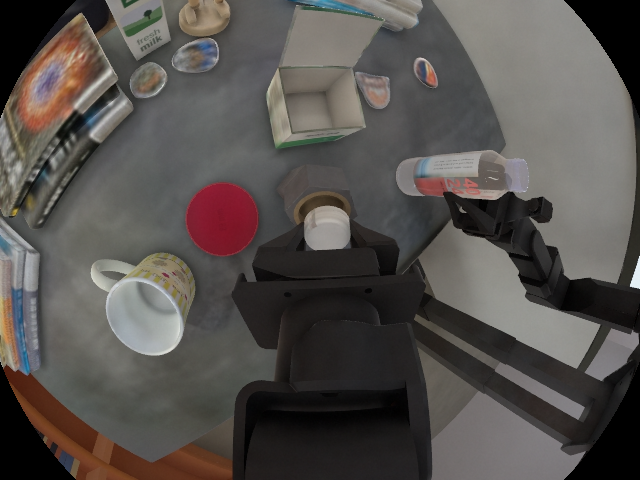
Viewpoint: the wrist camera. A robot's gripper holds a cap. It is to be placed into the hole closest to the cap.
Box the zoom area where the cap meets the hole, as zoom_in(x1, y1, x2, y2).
zoom_in(260, 160, 360, 260)
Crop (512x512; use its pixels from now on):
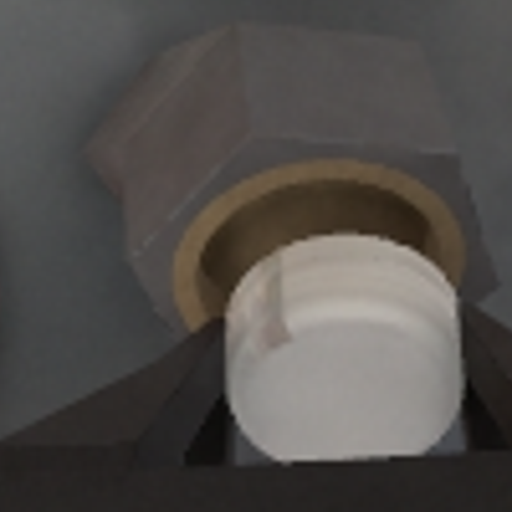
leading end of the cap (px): [343, 322]
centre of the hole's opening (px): [319, 275]
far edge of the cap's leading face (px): [356, 404]
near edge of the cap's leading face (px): [328, 230]
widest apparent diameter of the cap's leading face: 232 px
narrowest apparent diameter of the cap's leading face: 174 px
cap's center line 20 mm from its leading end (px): [345, 401]
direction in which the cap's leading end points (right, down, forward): [0.00, -0.71, 0.70]
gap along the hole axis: 10.8 mm
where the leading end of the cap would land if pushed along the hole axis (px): [335, 281]
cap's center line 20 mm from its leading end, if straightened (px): [358, 407]

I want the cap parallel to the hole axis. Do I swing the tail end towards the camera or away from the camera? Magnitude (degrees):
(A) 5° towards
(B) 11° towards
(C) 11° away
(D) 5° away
D

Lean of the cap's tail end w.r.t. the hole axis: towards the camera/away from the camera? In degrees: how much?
towards, 5°

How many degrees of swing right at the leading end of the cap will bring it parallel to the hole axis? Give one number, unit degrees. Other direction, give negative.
-6

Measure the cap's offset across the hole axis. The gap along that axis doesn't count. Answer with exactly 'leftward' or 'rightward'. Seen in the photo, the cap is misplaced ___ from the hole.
rightward

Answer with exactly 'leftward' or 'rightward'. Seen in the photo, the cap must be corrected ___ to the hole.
leftward
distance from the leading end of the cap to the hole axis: 3.4 mm
